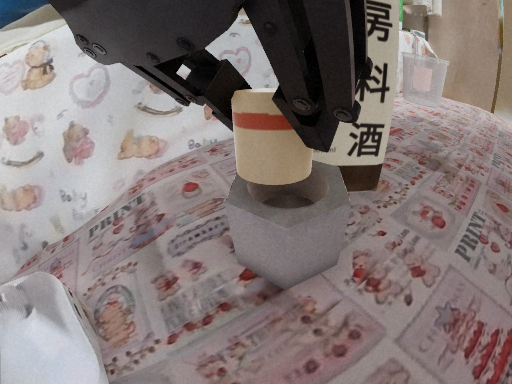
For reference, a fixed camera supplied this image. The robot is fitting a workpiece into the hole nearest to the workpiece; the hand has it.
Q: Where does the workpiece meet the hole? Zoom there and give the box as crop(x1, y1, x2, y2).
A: crop(160, 40, 380, 260)
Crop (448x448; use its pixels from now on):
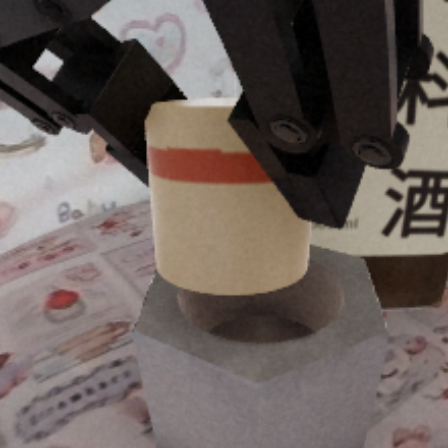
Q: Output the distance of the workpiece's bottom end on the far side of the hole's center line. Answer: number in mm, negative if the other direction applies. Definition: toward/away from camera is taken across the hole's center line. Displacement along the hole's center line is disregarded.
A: 1
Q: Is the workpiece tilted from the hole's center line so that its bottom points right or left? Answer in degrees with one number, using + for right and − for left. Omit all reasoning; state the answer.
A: -2
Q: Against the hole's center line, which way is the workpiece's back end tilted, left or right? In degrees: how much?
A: right, 2 degrees
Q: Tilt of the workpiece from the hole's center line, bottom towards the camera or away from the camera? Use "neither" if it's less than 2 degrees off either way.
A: towards
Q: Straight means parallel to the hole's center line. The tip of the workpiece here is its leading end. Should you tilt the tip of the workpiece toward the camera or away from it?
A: away
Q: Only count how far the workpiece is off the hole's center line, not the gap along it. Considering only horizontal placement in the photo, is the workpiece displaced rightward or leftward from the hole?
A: It's displaced leftward.
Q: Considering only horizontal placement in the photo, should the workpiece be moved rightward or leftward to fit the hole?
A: It should be moved rightward.
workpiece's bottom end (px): (232, 261)
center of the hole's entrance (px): (261, 290)
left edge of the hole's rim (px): (177, 292)
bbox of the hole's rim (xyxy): [178, 250, 344, 343]
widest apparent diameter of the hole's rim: 166 px
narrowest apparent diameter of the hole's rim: 92 px
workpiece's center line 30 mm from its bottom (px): (230, 107)
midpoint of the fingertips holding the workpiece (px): (259, 177)
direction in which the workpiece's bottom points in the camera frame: [0.03, 0.88, 0.47]
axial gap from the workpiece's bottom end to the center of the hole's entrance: 6 mm
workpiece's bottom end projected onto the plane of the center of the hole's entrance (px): (233, 288)
